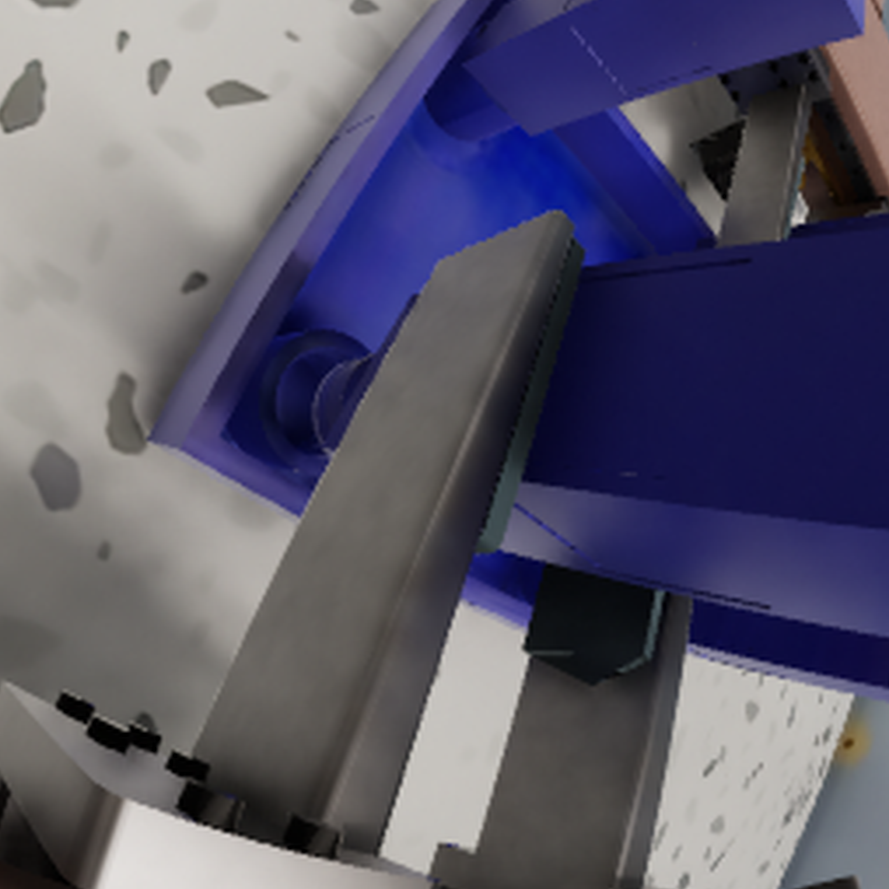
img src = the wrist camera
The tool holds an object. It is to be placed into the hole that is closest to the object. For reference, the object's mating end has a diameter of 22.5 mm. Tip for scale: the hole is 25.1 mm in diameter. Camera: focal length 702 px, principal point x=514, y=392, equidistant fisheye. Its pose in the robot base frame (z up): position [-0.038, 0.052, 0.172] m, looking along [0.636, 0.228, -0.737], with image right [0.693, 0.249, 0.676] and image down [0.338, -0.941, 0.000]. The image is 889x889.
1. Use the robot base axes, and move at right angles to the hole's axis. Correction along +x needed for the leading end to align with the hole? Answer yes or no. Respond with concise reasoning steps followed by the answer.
Move toward the bottom of the picture ≈ -1.8 mm, along [0.29, -0.96, 0.00]
Move to the far side ≈ 2.6 mm, along [0.96, 0.29, 0.00]
x: -1.8 × 0.29 + 2.6 × 0.96 = 2.0 mm
Answer: Yes
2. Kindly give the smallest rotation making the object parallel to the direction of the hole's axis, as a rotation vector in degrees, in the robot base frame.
[-1, 0, 0]
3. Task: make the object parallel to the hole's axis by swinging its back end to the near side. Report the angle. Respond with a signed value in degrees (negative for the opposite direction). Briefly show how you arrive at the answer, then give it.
If it were straight, the object would be seen about 30° from end-on
It's seen about 29° from end-on
Its back end leans 30 - 29 = 1° to the near side, so its leading end points to the far side
Answer: -1
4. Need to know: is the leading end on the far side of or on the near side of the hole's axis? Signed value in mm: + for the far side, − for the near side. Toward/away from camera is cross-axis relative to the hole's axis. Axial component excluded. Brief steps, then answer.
Leading end at x=356, y=412, hole at x=326, y=402
Gap along the axis ≈ 18.2 mm
Pushed straight in, it lands at x=316, y=410
Its miss has a component of 10.4 px to the near side
Scale that way ≈ 4.0 px/mm
Offset = 10.4 / 4.0 = 2.6 mm
Answer: -2.6
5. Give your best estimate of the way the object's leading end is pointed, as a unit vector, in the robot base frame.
[0.00, 0.01, -1.00]
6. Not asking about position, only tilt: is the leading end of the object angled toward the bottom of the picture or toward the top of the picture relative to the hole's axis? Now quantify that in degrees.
1 degree up
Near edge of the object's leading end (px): x=309, y=411
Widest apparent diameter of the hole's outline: 113 px
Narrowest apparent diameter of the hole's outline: 99 px
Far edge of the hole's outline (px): x=375, y=404
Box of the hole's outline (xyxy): [275, 346, 374, 459]
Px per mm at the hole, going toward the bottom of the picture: 4.5
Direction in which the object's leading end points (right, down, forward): [-0.67, -0.01, 0.74]
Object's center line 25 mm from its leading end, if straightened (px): x=429, y=416
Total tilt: 1 degree
